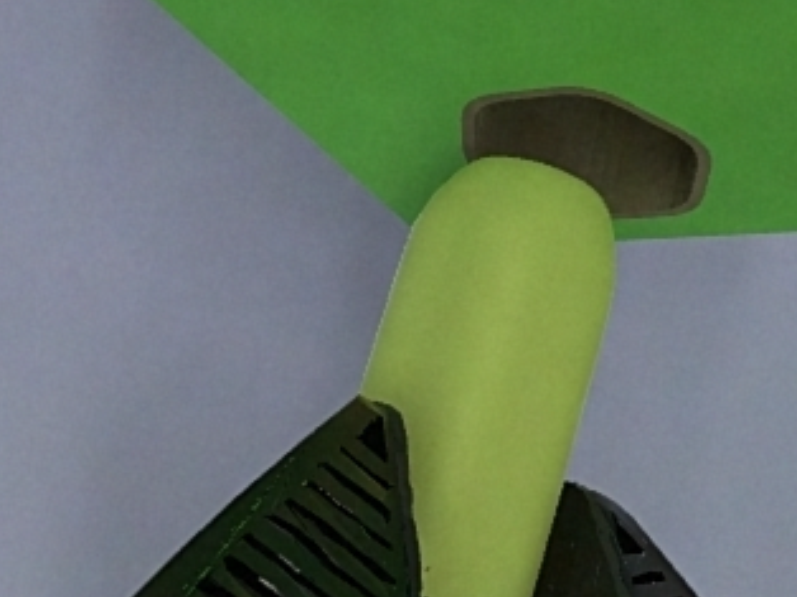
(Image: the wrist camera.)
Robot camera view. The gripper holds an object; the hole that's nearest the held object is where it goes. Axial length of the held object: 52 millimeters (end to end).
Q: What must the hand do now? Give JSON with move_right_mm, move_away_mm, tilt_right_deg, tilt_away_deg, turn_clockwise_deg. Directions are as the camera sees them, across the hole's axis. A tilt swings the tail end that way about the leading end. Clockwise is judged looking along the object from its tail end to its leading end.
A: {"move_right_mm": 3.8, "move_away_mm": 2.3, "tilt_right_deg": 3, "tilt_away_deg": -6, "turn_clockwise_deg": 0}
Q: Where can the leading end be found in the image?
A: (537, 186)
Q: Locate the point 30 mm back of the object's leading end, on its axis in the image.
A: (447, 489)
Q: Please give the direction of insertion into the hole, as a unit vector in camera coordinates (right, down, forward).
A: [0.21, -0.92, 0.33]
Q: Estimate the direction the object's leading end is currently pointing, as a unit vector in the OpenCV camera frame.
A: [0.27, -0.93, 0.24]
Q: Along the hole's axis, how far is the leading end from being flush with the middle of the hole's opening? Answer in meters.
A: 0.0052 m
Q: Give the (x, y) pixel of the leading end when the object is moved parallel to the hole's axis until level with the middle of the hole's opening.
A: (548, 138)
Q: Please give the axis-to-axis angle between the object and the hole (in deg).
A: 7°
